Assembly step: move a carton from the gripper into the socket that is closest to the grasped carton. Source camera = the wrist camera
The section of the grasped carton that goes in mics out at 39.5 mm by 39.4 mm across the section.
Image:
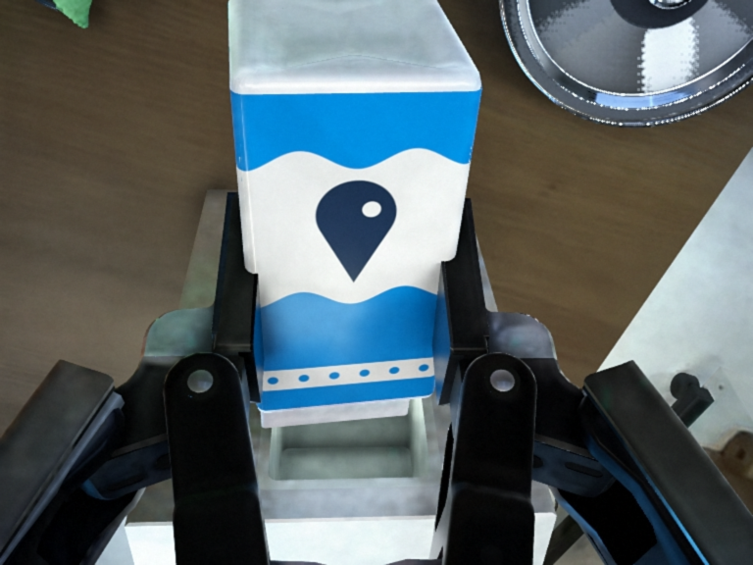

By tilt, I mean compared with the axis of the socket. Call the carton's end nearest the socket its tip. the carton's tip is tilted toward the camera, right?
no
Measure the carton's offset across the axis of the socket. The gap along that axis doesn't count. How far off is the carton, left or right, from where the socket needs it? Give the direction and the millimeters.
3.6 mm left
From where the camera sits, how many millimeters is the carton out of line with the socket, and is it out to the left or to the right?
3.6 mm, to the left
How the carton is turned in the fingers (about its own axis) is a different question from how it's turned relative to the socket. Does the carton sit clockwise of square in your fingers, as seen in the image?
No
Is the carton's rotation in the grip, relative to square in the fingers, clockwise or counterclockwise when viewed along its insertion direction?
Counterclockwise
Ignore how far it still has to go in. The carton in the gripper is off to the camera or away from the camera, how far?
To the camera, 4.6 mm.
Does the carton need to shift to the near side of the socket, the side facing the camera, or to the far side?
far
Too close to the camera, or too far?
Too close.
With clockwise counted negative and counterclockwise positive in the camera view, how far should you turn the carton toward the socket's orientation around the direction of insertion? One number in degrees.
-5.9°
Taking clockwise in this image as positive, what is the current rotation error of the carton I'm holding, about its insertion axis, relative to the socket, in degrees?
-5.9°
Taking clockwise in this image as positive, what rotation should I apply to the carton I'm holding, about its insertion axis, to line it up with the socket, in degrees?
+5.9°
